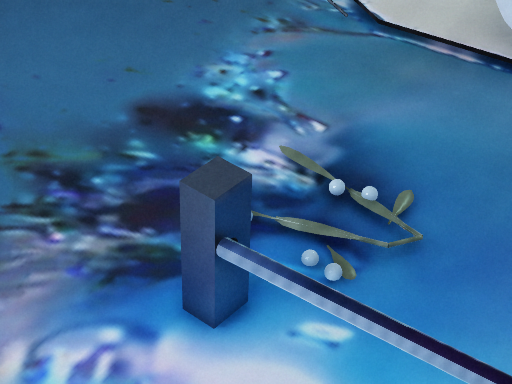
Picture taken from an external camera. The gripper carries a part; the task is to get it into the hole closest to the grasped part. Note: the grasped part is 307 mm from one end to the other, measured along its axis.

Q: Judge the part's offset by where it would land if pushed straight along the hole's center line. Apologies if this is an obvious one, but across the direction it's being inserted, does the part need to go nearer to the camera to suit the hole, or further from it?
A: further
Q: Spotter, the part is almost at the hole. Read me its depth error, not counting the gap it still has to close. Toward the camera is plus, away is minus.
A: +7.7 mm
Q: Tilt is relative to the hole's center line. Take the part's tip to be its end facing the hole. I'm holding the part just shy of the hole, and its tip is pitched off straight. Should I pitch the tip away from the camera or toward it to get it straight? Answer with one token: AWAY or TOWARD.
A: TOWARD
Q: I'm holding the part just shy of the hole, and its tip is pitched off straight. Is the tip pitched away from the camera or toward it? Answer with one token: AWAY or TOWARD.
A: AWAY
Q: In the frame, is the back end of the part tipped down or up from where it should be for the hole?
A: up
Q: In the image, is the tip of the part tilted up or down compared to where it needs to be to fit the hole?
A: down
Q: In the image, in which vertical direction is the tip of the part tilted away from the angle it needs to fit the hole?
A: Down
